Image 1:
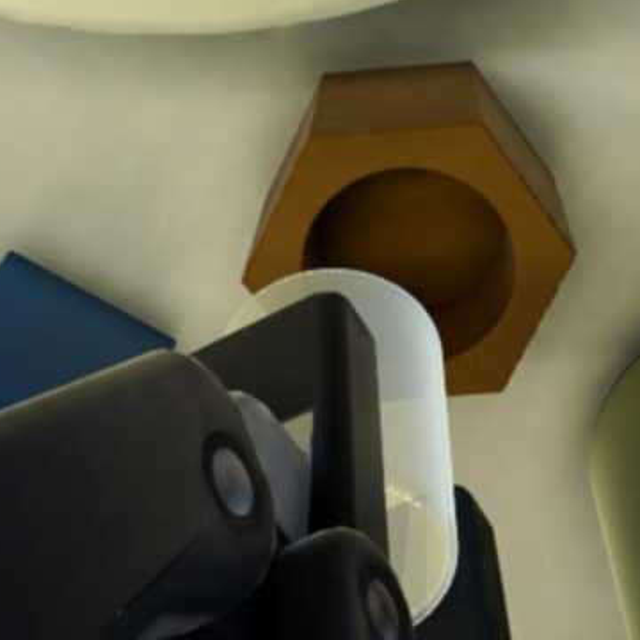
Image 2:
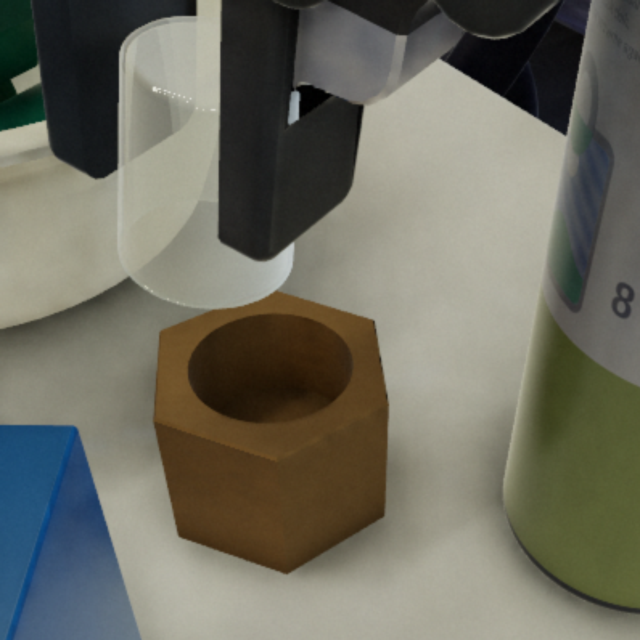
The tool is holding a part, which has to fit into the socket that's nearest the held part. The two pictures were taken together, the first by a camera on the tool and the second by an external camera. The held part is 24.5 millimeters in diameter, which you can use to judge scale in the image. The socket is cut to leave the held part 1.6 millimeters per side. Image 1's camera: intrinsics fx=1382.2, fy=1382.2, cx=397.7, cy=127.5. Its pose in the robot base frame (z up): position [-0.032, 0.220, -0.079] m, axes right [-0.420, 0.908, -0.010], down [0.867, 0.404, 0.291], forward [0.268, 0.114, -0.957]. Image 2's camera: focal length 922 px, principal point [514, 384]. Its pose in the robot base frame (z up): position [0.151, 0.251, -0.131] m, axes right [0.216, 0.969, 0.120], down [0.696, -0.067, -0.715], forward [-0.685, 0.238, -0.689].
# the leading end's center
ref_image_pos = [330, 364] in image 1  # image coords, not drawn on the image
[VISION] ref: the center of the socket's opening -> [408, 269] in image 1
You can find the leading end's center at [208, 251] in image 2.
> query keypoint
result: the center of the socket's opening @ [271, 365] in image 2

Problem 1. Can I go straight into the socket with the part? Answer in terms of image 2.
Not yet. Tilt the part's tail end 7.0° left and 5.6° to the far side, pivoting on its leading end. Shift the part 7.9 mm right and 3.1 mm to the far side. Then push it straight in.
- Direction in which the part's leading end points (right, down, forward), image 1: [-0.07, -0.42, 0.91]
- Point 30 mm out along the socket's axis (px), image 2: [259, 219]
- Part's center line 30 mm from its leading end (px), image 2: [213, 69]
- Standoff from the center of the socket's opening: 27.0 mm
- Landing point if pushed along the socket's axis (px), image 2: [225, 381]
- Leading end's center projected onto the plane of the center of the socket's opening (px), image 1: [342, 268]
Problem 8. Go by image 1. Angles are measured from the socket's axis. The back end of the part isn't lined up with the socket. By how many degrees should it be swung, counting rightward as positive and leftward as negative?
-4.9°
